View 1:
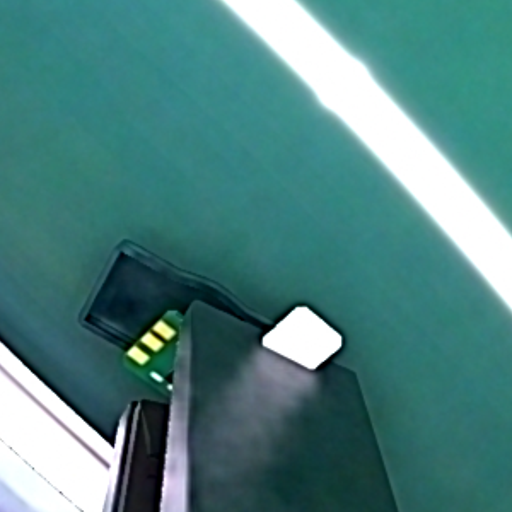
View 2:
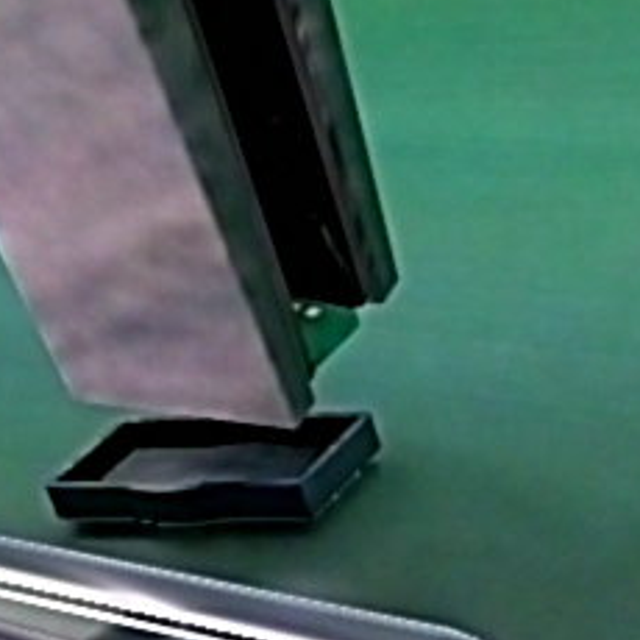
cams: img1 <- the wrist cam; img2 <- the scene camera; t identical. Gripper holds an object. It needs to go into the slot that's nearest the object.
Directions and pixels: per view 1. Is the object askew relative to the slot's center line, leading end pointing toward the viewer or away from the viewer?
Toward
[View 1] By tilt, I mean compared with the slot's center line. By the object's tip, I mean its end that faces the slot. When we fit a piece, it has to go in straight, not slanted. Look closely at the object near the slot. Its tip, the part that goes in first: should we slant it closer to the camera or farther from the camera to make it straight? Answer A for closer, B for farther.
B
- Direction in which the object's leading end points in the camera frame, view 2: [0.21, 0.75, 0.63]
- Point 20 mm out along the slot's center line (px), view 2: [143, 275]
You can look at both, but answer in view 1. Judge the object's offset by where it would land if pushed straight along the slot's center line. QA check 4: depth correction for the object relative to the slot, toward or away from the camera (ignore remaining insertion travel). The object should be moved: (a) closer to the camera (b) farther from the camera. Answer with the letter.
a
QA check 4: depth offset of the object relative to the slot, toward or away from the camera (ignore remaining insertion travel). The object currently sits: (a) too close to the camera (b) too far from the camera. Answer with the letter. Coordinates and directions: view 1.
b
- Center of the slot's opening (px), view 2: [206, 450]
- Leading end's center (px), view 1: [227, 393]
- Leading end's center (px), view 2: [224, 328]
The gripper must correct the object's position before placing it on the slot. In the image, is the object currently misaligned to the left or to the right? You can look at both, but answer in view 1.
To the right
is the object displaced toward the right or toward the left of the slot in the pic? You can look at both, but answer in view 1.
toward the right
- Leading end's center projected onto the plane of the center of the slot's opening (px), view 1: [230, 357]
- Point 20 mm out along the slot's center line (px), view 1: [173, 385]
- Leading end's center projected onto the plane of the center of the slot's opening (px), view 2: [266, 448]
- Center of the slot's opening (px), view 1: [188, 334]
